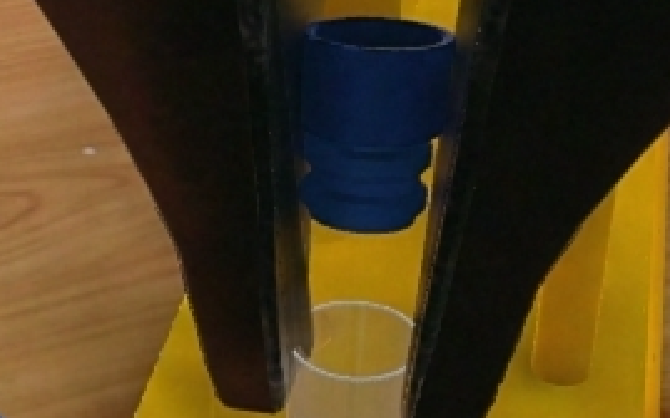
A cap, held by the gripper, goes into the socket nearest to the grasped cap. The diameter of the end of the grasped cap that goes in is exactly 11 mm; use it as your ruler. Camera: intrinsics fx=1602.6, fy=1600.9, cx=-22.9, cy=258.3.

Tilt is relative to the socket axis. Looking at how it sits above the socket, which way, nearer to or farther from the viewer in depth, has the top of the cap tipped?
Away from the viewer

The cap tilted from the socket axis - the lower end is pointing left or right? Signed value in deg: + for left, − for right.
2

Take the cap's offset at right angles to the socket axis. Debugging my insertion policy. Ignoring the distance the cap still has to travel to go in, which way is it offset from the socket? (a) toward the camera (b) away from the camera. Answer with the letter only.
b

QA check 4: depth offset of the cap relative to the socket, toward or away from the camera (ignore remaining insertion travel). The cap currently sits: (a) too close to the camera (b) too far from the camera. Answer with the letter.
b

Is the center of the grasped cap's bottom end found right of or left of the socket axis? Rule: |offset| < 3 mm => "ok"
ok

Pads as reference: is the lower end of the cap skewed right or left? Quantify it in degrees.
0 deg

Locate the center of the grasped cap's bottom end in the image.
(361, 216)

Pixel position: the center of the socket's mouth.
(354, 339)

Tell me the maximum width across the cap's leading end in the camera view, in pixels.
125 px

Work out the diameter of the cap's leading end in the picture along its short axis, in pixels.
40 px

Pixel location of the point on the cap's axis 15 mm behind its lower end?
(376, 52)

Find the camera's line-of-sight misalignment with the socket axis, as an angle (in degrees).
52 deg

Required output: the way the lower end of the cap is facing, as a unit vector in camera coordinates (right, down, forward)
[0.00, 0.93, 0.36]

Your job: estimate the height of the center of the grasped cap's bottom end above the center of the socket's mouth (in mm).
11.6 mm

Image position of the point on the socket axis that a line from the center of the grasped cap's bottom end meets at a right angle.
(360, 235)

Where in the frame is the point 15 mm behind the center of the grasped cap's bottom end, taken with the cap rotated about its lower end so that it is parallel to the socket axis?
(369, 68)

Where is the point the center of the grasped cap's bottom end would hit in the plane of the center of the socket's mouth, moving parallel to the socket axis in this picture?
(356, 319)
